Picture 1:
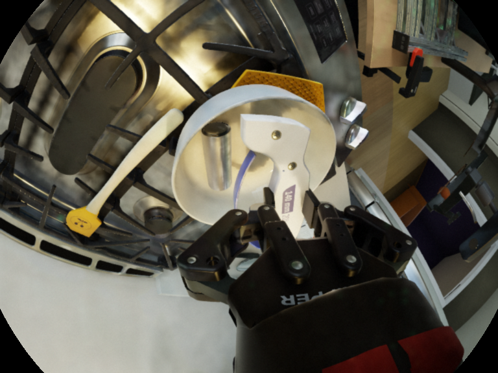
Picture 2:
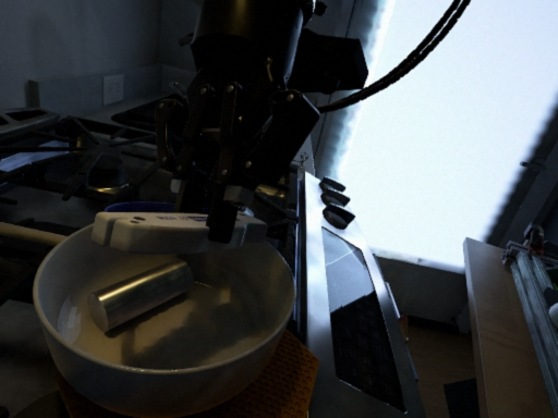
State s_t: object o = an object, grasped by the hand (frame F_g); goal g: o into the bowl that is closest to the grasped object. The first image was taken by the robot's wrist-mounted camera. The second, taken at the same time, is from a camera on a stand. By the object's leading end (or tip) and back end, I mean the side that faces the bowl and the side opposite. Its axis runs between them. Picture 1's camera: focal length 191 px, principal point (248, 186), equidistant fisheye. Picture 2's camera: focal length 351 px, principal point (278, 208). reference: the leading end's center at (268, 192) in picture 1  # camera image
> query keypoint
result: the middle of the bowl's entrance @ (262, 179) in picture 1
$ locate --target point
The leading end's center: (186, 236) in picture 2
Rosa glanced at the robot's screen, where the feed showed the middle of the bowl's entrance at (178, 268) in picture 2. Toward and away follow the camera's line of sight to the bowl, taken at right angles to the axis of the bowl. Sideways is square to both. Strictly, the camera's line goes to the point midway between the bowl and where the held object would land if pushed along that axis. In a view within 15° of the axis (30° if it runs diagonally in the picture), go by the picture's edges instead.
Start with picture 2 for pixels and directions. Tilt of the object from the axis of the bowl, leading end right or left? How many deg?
left, 7 deg
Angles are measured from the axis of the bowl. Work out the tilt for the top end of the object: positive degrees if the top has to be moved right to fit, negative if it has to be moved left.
-7°
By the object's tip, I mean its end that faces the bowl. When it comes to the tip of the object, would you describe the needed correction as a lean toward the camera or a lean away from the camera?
Away
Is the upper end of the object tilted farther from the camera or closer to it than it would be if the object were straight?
farther
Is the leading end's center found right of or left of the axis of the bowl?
right
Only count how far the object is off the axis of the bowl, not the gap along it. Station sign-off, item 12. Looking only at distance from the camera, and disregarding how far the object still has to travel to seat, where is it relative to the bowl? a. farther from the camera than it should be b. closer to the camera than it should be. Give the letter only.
a
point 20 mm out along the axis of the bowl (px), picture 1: (269, 193)
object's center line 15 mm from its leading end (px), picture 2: (191, 217)
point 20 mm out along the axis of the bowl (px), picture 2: (181, 246)
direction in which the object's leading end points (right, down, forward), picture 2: [-0.26, 0.96, 0.13]
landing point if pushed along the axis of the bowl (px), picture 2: (183, 262)
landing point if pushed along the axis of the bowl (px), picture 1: (259, 174)
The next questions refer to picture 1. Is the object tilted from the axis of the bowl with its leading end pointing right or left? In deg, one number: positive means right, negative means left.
1
